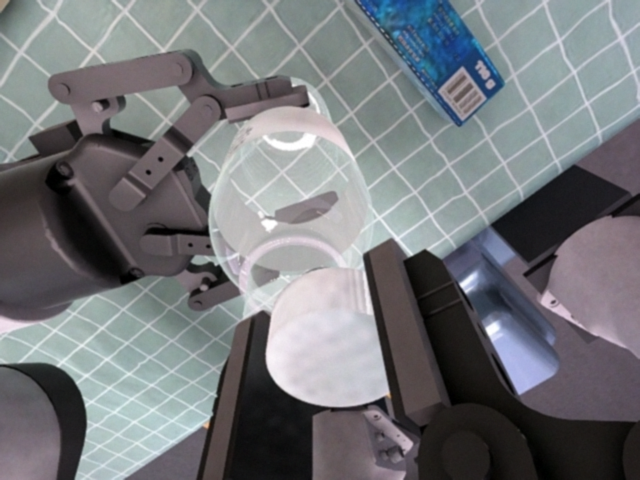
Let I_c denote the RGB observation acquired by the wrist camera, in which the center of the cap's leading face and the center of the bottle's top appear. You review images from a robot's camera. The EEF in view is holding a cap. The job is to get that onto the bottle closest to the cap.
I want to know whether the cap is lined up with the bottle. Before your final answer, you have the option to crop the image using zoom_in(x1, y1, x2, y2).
zoom_in(170, 120, 510, 460)
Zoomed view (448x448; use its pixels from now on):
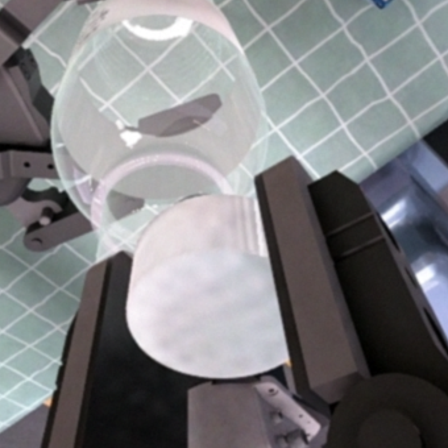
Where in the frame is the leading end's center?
[219, 260]
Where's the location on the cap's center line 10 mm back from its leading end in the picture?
[221, 305]
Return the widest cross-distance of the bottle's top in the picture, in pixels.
139 px
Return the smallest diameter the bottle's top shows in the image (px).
102 px
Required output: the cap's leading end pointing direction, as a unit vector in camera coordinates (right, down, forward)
[0.02, -0.55, 0.84]
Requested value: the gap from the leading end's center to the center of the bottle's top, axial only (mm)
4.2 mm
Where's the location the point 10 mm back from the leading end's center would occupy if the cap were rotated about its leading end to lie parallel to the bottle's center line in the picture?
[227, 304]
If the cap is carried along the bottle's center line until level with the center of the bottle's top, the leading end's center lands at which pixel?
[217, 244]
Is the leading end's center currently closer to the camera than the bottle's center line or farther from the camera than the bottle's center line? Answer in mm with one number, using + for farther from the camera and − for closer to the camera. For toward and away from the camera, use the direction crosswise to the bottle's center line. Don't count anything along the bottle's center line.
-2.6
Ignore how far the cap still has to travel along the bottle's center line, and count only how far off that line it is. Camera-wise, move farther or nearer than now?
Farther
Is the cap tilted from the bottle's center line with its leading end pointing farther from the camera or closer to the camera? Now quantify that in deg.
Closer, 1.2 deg
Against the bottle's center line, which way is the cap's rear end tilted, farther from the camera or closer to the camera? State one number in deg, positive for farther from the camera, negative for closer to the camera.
1.2
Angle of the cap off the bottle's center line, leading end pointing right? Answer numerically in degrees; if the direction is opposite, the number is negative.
5.5
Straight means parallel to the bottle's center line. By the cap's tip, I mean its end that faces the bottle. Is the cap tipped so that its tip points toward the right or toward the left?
Its tip points toward the right.
